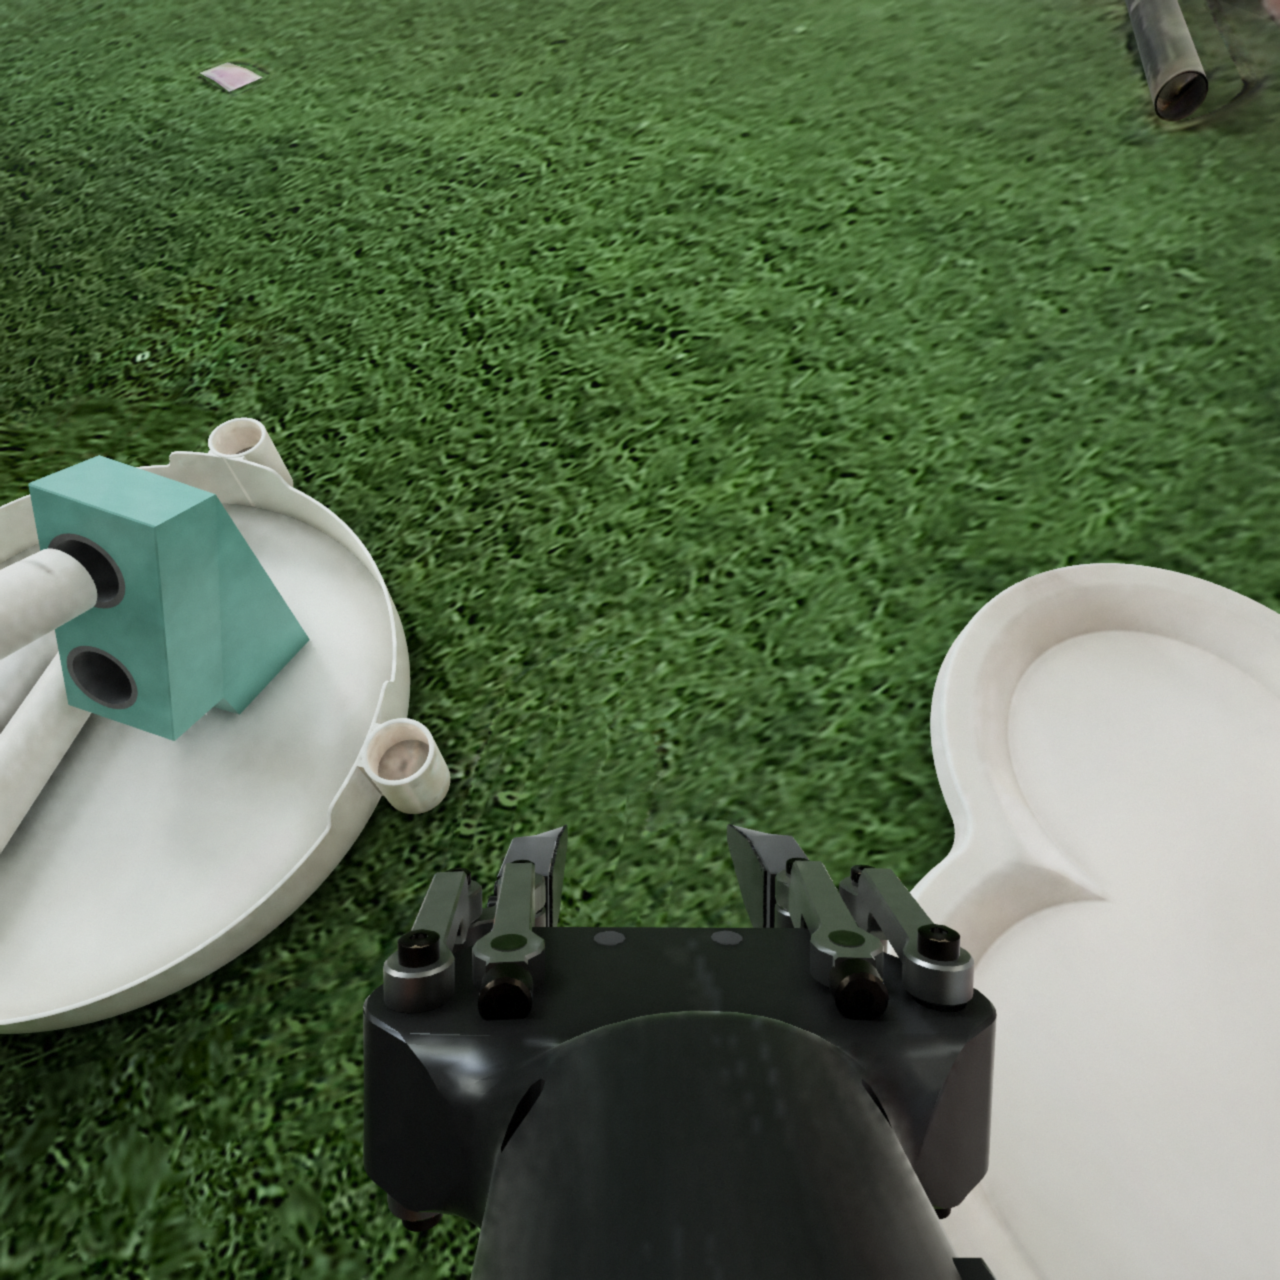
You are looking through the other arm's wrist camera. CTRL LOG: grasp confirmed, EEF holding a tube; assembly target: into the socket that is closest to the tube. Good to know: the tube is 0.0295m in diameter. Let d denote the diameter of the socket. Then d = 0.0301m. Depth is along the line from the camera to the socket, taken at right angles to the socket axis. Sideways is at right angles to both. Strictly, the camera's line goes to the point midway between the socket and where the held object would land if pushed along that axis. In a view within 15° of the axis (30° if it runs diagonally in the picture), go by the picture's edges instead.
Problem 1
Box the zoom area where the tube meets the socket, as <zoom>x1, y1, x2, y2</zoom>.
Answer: <zoom>10, 500, 170, 660</zoom>
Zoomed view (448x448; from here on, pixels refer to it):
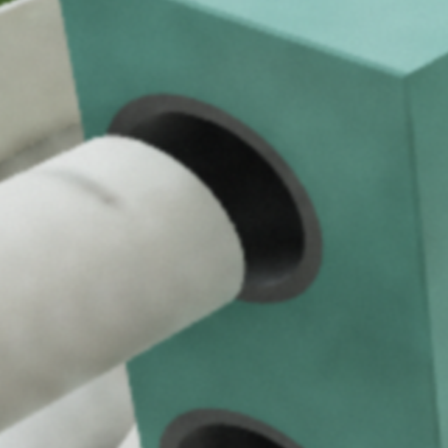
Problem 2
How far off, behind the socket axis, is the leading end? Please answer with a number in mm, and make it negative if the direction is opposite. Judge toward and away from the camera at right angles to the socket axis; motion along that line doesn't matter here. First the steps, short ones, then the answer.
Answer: Leading end at (159, 223), socket at (214, 201)
Gap along the axis ≈ 8.2 mm
Pushed straight in, it lands at (202, 200)
Its miss has a component of 8.6 px away from the viewer
Scale that way ≈ 4.43 px/mm
Offset = 8.6 / 4.43 = 1.9 mm
=> 1.9
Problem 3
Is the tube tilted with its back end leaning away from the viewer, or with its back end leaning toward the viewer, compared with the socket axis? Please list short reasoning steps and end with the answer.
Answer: If it were straight, the tube would be seen about 53° from end-on
It's seen about 56° from end-on
Its back end leans 56 - 53 = 3° away from the viewer, so its leading end points toward the viewer
=> Away
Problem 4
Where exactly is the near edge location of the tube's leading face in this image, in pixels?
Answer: (214, 193)
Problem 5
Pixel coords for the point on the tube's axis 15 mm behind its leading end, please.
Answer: (73, 268)
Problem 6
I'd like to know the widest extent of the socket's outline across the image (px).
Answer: 216
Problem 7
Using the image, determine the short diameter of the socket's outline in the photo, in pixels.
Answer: 129
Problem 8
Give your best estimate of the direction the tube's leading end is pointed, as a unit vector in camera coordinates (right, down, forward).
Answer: [0.24, -0.51, 0.83]
